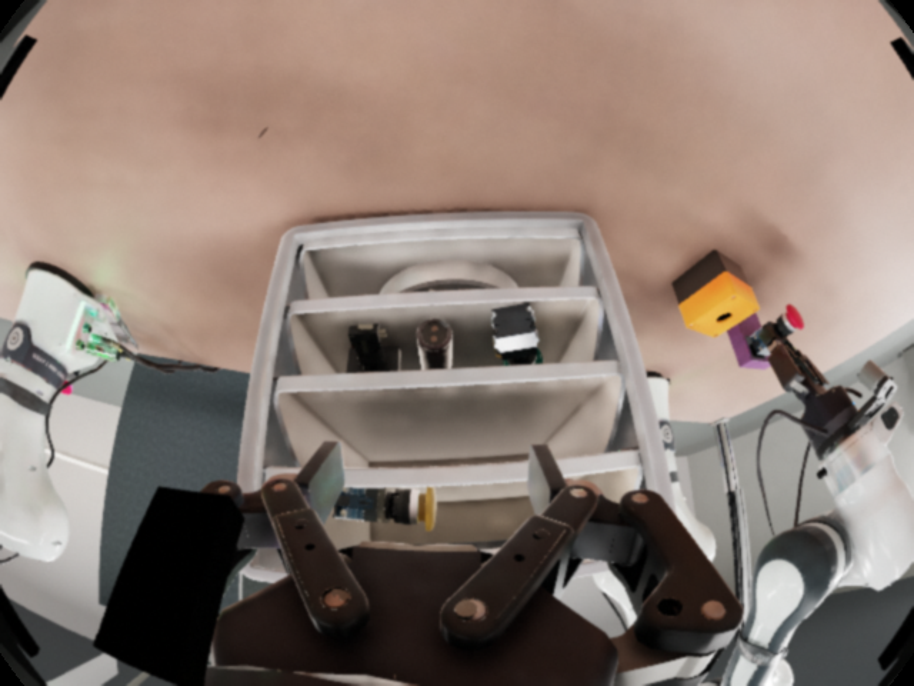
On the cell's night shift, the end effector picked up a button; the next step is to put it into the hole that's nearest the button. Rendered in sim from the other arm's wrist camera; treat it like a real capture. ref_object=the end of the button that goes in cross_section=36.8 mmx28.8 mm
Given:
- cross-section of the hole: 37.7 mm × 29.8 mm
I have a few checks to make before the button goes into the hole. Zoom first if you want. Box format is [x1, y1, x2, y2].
[700, 260, 850, 410]
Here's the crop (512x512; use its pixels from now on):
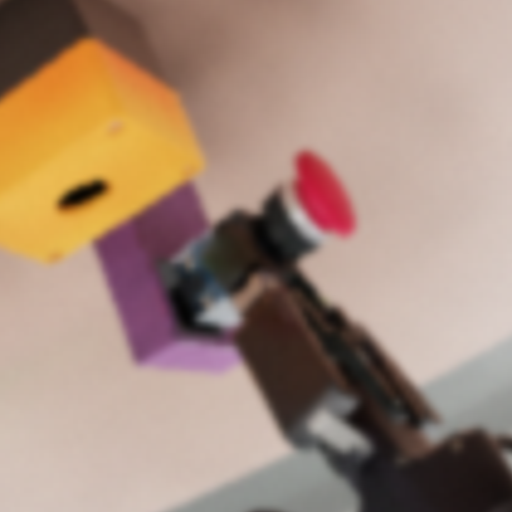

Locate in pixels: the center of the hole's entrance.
(190, 298)

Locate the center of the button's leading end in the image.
(198, 297)

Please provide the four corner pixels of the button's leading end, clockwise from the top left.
(166, 264), (202, 272), (228, 330), (193, 324)

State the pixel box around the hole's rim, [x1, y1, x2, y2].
[157, 261, 221, 333]

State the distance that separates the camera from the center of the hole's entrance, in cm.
58.9 cm

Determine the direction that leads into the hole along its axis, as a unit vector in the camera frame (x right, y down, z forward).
[-0.28, 0.46, 0.84]

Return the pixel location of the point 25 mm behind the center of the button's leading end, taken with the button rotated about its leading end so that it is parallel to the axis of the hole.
(242, 269)

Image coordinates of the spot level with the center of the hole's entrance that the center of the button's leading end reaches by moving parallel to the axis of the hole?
(195, 299)

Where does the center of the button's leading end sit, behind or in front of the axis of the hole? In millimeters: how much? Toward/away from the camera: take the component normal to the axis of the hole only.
Hard to tell from this view: somewhere between 14.0 mm in front and 8.0 mm behind. A closer look or another angle would help.

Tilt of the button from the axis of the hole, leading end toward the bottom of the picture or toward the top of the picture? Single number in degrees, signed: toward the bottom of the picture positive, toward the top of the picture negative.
+5
